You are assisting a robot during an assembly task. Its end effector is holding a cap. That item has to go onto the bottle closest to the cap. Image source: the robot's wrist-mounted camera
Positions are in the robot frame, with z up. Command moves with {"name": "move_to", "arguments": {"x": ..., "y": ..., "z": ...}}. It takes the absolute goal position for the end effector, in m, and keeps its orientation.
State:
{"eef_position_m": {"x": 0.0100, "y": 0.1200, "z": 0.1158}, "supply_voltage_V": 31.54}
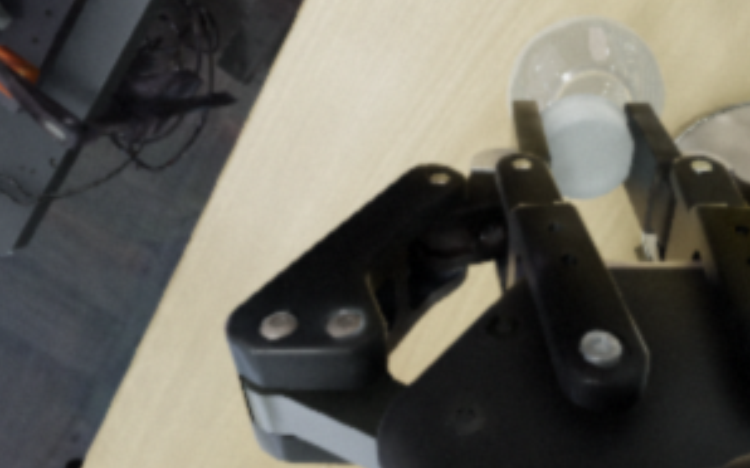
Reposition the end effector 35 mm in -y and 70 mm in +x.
{"name": "move_to", "arguments": {"x": 0.0800, "y": 0.0850, "z": 0.1158}}
